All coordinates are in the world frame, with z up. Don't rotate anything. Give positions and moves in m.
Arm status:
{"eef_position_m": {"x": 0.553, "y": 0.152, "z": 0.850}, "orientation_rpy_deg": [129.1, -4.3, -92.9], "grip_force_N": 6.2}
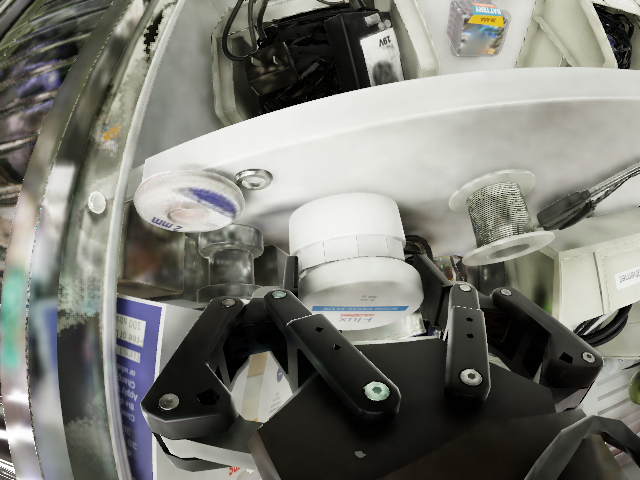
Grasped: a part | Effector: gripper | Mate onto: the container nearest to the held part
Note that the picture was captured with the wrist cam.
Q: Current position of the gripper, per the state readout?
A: {"x": 0.553, "y": 0.152, "z": 0.850}
